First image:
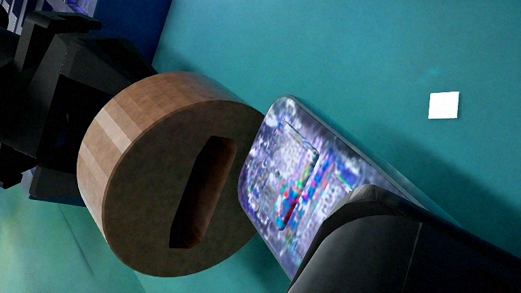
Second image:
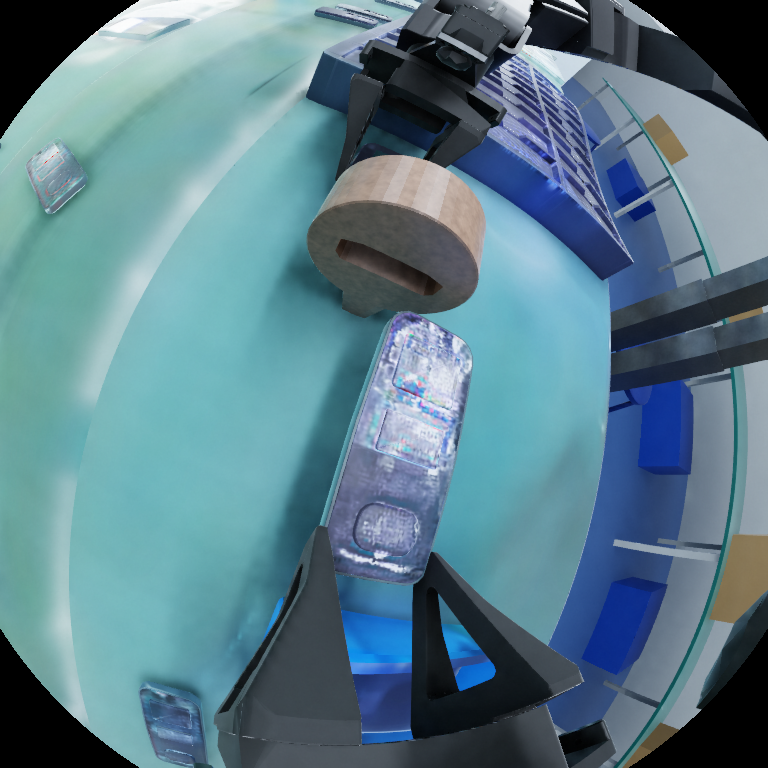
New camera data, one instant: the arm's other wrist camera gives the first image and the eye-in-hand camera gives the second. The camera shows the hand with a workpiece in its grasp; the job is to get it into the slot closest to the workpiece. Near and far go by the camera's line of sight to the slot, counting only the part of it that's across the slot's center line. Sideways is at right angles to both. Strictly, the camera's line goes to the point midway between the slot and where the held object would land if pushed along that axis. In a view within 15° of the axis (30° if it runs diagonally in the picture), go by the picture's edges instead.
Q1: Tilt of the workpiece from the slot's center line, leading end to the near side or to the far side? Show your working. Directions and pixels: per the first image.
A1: Leading end at [263, 142]
30 mm back along its center line: [299, 182]
If it were straight, that would be at [309, 179]
The difference has a component of 4.8 px to the near side
At about 1.99 px/mm, that's 4.8 / 1.99 = 2.4 mm
Its back end leans asin(2.4 / 30) = 5° that way, so its leading end points to the far side
Answer: far side
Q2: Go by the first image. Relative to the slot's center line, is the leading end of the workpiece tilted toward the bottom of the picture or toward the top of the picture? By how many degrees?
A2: 6° up
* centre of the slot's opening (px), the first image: [202, 194]
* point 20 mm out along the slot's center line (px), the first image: [225, 220]
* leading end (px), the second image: [434, 328]
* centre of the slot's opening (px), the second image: [389, 268]
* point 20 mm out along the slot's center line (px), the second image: [376, 304]
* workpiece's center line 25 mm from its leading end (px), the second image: [423, 372]
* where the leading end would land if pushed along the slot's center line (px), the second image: [440, 302]
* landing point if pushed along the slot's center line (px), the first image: [242, 125]
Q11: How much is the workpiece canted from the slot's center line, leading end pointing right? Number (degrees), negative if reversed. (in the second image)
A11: +1
